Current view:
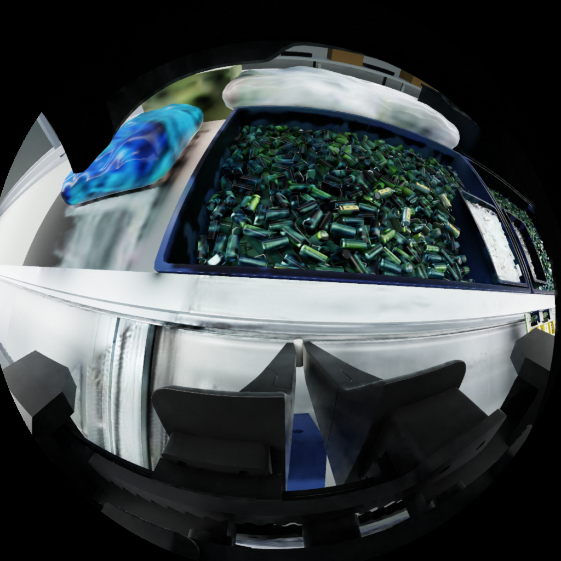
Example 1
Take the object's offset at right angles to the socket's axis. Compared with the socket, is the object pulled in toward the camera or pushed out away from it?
Pulled in

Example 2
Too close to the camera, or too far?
Too close.
